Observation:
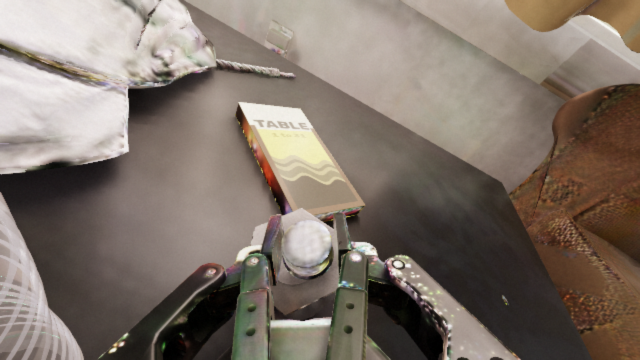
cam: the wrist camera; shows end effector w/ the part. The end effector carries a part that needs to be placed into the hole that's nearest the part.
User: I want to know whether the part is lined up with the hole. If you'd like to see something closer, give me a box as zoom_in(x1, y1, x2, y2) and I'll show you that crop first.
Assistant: zoom_in(220, 210, 360, 350)
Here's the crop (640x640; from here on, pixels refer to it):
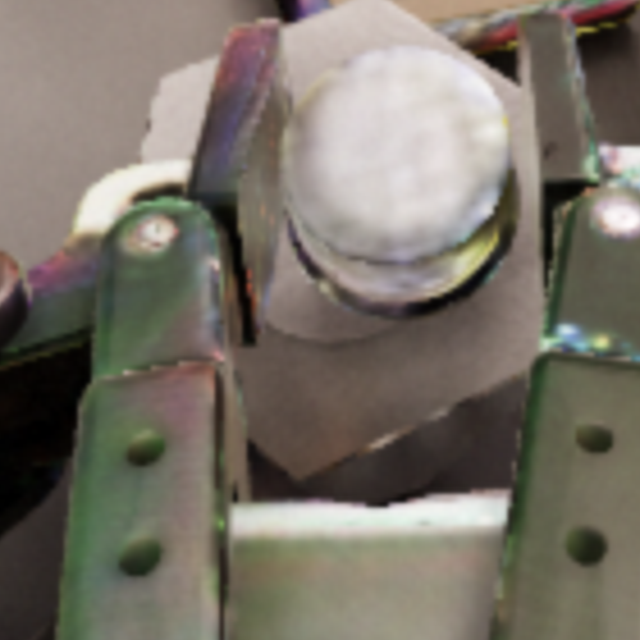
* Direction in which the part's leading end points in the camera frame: [0.03, 0.61, 0.79]
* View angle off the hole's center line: 16 degrees
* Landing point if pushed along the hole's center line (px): (407, 220)
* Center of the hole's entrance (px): (338, 212)
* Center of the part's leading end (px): (403, 203)
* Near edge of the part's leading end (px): (440, 316)
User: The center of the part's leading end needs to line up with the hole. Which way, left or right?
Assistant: Left
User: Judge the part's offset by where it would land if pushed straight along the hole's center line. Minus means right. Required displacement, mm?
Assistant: 9 mm
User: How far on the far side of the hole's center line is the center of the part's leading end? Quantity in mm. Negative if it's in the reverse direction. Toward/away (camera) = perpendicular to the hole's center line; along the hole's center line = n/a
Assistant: -4
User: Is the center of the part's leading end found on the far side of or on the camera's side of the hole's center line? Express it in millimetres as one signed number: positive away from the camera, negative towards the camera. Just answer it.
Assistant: -4
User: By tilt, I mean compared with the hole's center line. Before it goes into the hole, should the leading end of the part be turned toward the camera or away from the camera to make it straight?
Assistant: away
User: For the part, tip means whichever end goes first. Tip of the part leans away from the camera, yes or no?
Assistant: No
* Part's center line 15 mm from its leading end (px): (395, 157)
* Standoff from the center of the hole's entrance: 9 mm
